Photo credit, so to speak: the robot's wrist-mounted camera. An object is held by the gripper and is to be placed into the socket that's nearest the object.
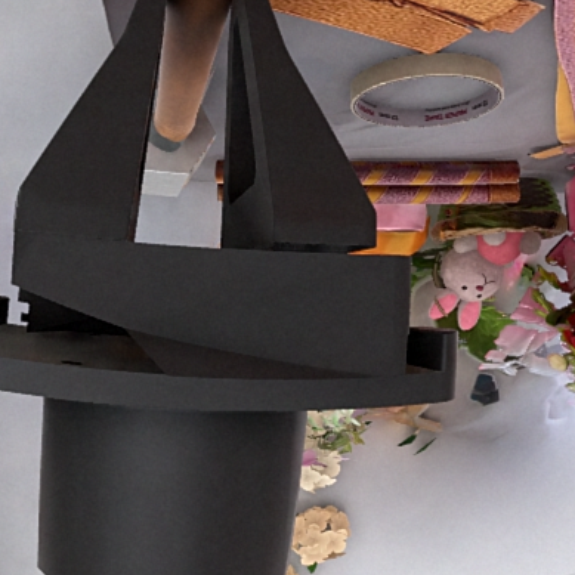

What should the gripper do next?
Move the object 2.4 mm left and 4.1 mm toward the camera. Then push it straight in.
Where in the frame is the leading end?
(174, 121)
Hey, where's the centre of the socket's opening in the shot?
(166, 130)
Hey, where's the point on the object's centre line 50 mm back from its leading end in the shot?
(182, 83)
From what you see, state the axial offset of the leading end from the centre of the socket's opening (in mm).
2.4 mm
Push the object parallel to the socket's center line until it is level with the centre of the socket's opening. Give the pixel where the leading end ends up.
(174, 123)
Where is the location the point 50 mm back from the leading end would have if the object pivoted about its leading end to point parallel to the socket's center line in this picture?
(184, 82)
